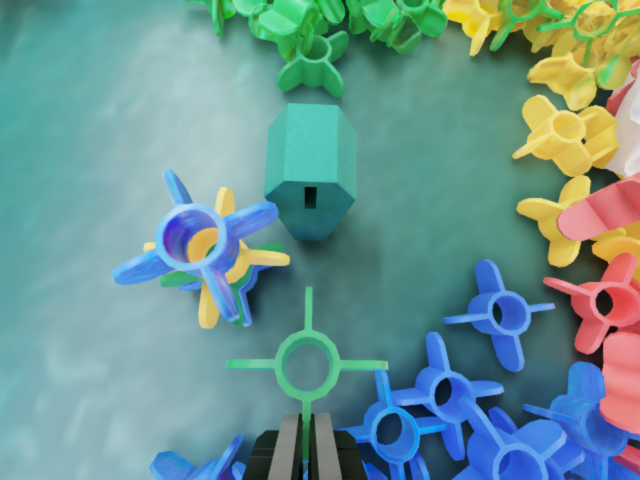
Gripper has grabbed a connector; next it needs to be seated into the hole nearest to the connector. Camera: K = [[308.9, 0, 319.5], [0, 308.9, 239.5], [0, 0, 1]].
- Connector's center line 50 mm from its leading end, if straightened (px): (304, 430)
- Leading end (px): (309, 288)
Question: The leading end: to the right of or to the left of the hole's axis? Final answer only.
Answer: Right
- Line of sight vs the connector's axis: 74 degrees
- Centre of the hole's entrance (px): (310, 198)
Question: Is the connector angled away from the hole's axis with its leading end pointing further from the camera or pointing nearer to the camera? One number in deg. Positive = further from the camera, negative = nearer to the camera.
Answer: +10
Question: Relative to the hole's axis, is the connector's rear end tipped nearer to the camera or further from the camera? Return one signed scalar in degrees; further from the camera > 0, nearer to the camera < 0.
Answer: -10
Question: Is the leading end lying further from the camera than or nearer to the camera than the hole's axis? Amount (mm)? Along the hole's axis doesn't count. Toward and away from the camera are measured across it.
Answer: Further, 14.1 mm
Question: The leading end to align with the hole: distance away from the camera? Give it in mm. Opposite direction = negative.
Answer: -14.1
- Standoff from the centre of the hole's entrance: 32.0 mm
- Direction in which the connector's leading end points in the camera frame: [0.00, -0.91, 0.42]
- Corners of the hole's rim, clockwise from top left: (303, 186), (317, 187), (315, 208), (304, 208)
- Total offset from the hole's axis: 14.1 mm
